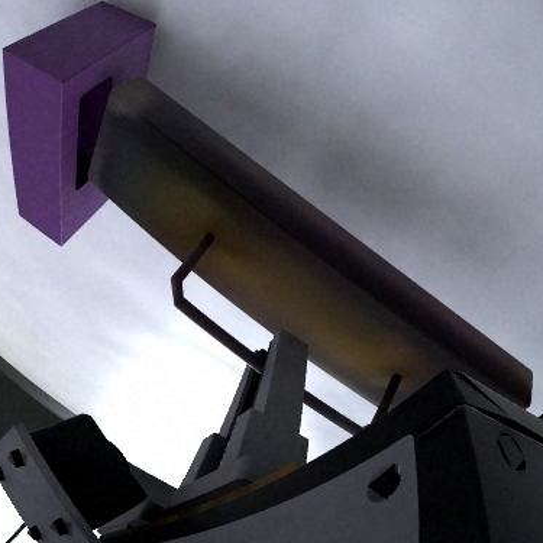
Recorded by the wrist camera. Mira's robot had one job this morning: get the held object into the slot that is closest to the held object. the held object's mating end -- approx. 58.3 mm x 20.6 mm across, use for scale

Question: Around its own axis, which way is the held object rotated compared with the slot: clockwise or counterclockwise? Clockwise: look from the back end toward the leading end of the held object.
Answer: Clockwise
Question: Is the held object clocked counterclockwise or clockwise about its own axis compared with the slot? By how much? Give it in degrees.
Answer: Clockwise, 3°
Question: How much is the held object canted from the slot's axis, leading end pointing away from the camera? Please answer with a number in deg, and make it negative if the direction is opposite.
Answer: 0
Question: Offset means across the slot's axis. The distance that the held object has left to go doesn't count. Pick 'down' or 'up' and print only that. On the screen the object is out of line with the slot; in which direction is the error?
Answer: up
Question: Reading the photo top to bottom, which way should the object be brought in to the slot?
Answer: Toward the bottom
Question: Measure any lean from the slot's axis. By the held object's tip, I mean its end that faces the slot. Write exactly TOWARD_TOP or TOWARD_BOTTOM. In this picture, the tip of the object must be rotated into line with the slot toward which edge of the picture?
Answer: TOWARD_BOTTOM
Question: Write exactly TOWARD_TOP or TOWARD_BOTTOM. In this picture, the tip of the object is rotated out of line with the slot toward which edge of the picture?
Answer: TOWARD_TOP
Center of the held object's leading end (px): (110, 129)
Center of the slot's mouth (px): (92, 137)
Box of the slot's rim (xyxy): [75, 73, 113, 192]
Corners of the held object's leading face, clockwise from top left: (109, 88), (140, 73), (112, 159), (85, 177)
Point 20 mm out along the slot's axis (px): (127, 157)
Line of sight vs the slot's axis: 65°
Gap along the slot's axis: 6.4 mm
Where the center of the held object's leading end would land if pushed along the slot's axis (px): (99, 122)
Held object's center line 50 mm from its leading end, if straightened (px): (206, 182)
